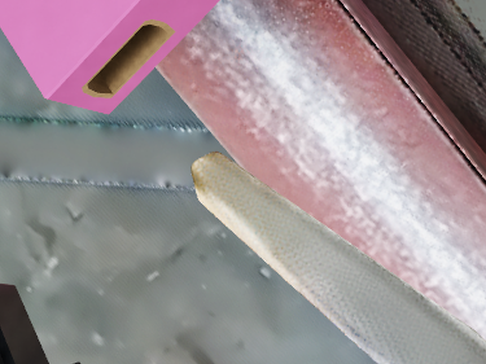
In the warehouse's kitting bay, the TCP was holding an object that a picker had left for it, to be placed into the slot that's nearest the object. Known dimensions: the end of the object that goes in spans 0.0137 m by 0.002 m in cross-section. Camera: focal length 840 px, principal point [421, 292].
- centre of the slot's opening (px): [128, 60]
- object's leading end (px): [195, 160]
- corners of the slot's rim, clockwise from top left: [147, 21], [172, 32], [110, 96], [83, 88]
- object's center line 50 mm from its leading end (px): [386, 318]
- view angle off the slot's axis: 56 degrees
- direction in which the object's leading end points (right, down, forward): [-0.77, -0.62, 0.17]
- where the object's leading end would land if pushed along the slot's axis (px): [132, 64]
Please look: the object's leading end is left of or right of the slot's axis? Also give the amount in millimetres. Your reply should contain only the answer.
right, 0.2 mm
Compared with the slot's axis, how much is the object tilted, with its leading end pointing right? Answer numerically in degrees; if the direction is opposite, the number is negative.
-16
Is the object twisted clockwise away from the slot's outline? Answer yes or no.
Yes
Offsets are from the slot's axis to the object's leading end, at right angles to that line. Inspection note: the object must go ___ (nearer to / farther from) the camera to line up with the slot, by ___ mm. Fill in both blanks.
Nearer to, 2.0 mm
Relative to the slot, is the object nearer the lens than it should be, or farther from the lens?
Farther
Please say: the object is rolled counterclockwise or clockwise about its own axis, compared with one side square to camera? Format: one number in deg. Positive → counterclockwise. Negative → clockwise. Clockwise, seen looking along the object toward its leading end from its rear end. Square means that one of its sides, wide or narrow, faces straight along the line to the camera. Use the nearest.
7
